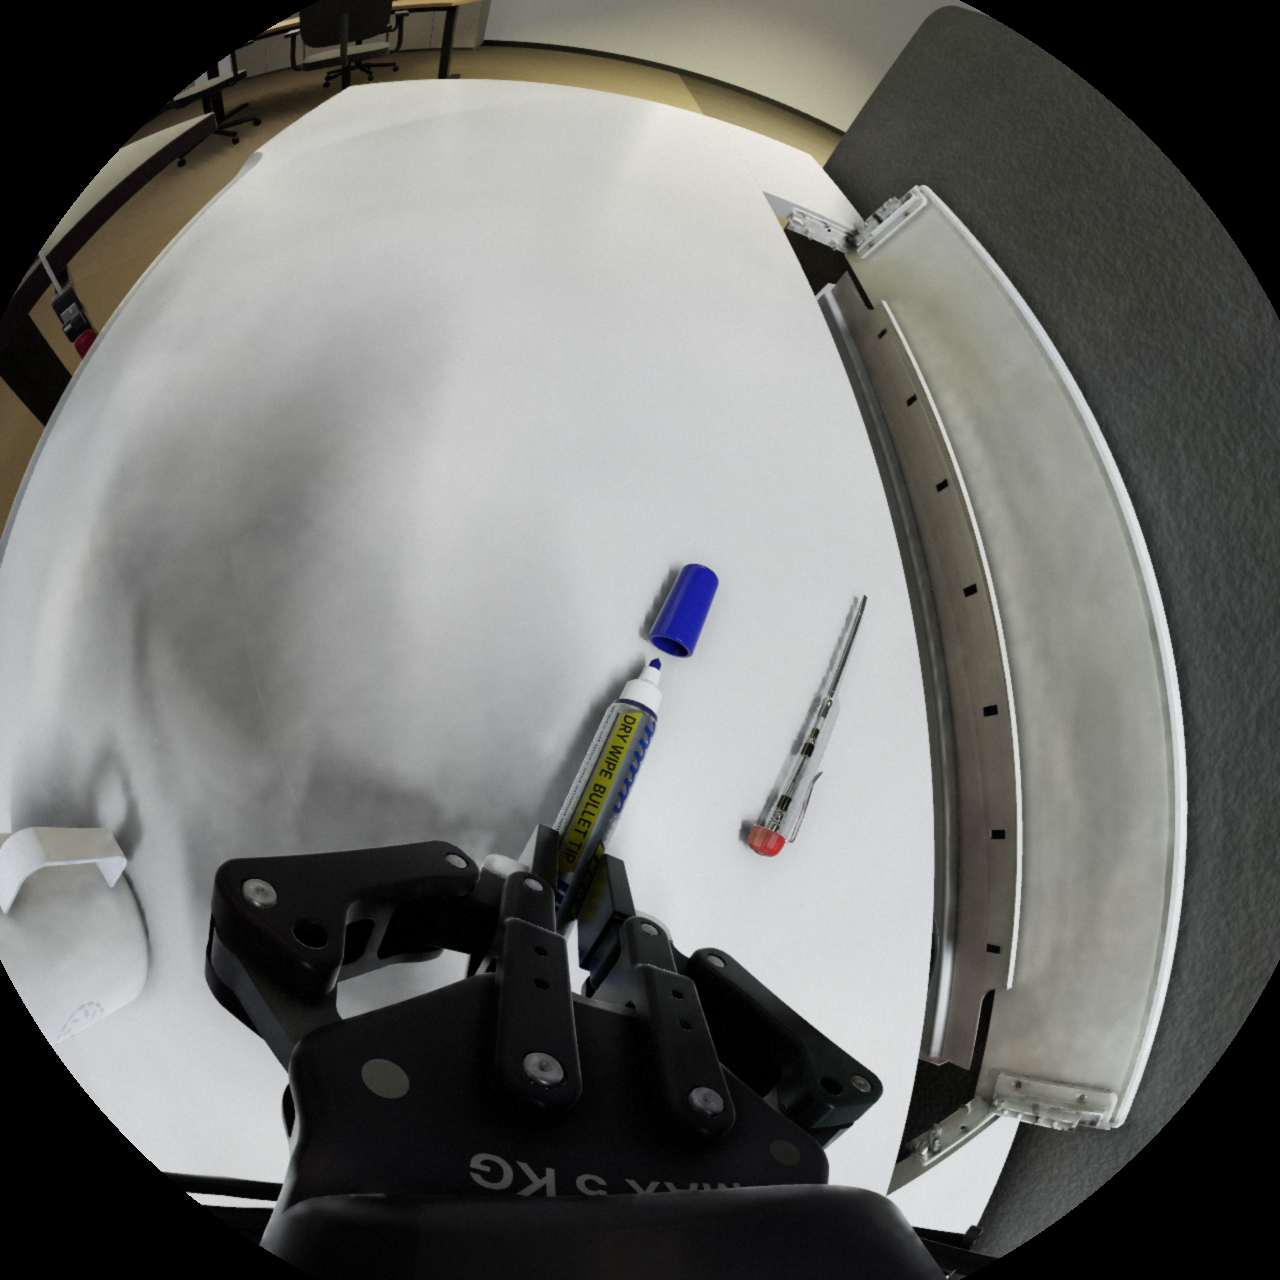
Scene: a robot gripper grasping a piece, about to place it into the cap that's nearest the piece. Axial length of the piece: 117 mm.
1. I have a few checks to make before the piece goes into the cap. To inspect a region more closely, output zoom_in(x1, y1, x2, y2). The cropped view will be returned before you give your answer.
zoom_in(590, 600, 730, 740)
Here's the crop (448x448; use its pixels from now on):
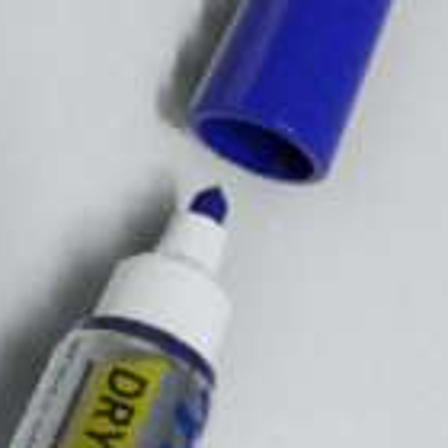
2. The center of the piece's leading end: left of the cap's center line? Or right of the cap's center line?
Left
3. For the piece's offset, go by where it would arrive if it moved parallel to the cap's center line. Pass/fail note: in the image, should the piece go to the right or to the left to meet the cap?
To the right
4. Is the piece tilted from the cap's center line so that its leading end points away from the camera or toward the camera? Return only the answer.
Away
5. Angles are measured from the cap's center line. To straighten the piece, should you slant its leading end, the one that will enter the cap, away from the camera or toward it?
toward
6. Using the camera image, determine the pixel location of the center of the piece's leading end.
x=219, y=183
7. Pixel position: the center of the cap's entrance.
x=256, y=148
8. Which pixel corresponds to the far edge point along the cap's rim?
x=247, y=168
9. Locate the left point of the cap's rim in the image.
x=199, y=124
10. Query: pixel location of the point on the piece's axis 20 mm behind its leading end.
x=161, y=319
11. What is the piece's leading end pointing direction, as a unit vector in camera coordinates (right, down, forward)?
[0.36, -0.77, 0.53]
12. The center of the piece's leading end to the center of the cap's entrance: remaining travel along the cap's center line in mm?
7 mm
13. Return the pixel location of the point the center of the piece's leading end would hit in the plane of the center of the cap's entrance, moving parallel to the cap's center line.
x=240, y=135
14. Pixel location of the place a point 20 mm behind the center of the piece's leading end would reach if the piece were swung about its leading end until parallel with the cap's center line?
x=154, y=329
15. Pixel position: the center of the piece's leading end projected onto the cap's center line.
x=235, y=196
